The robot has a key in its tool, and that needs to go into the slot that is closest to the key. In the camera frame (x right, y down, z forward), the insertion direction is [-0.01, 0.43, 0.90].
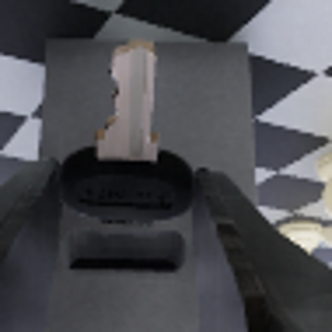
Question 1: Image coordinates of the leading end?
(126, 212)
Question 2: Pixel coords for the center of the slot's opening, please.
(123, 249)
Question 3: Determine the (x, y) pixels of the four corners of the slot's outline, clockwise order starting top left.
(61, 228), (185, 230), (186, 271), (58, 269)
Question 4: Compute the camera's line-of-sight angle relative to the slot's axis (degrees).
17
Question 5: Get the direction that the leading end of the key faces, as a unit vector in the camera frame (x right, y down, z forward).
[-0.01, 0.46, 0.89]
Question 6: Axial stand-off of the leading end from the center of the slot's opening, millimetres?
Hard to tell from this far: about 17 to 37 mm. A closer look would settle it.
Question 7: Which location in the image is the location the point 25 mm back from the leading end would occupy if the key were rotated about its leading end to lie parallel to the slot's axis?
(127, 166)
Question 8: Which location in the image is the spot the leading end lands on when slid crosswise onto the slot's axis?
(123, 204)
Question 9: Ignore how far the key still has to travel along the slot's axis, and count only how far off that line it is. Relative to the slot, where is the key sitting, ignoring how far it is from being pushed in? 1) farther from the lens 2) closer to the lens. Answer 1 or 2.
2
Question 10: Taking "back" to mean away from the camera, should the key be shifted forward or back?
back
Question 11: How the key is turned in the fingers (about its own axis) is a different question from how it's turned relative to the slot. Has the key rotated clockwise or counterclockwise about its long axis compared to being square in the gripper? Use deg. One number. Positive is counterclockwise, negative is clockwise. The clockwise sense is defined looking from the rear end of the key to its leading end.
-2
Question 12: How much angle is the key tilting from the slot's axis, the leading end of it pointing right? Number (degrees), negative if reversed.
0
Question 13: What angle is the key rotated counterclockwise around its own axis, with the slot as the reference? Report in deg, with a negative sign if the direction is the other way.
-2
